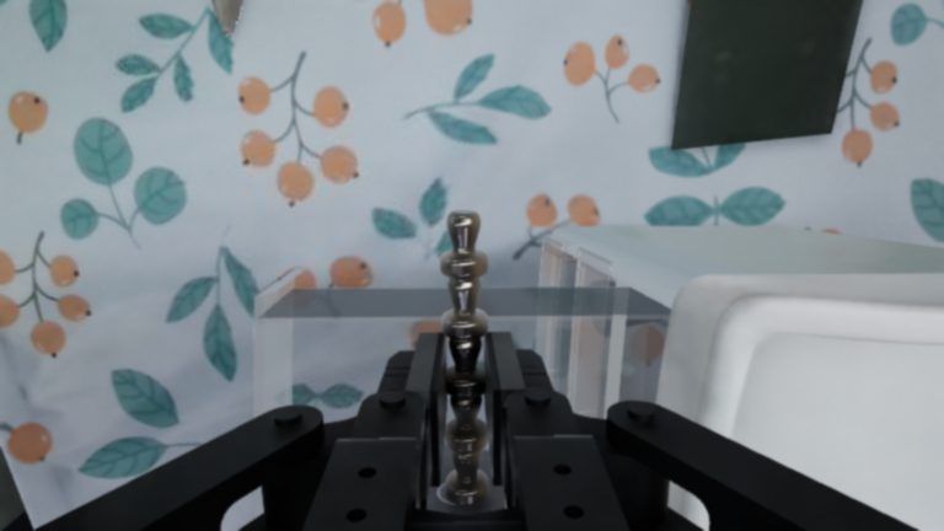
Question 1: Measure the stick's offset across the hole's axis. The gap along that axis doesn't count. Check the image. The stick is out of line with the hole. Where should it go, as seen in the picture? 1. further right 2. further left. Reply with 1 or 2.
2
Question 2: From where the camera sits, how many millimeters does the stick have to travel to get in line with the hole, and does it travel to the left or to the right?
1.5 mm, to the left
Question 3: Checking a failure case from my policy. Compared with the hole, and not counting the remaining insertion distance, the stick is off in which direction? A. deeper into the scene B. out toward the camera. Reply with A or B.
B
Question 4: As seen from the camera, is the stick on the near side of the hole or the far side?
near
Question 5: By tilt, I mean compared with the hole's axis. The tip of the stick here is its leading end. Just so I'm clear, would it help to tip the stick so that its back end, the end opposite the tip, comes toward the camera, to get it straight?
No
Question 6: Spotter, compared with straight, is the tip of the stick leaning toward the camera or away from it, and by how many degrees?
Away from the camera, 6°
